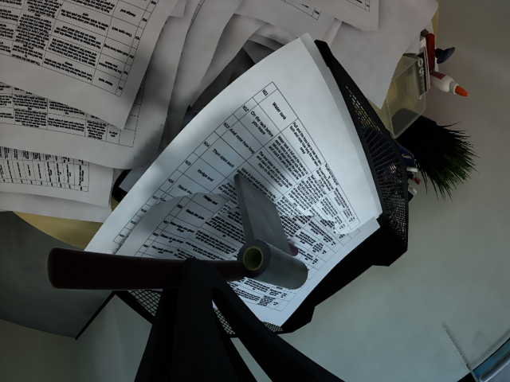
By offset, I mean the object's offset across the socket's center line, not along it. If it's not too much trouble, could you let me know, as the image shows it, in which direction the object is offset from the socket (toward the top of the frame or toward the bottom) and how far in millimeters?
Toward the bottom of the frame, 9.0 mm
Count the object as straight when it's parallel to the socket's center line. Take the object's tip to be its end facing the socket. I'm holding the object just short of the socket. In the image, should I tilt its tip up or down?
Down
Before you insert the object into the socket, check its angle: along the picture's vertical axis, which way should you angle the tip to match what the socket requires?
Down
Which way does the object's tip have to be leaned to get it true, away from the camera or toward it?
Toward
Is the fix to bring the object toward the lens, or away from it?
Toward the lens, 5.4 mm.
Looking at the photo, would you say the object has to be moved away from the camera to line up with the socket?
No
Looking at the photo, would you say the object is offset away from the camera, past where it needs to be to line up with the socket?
Yes
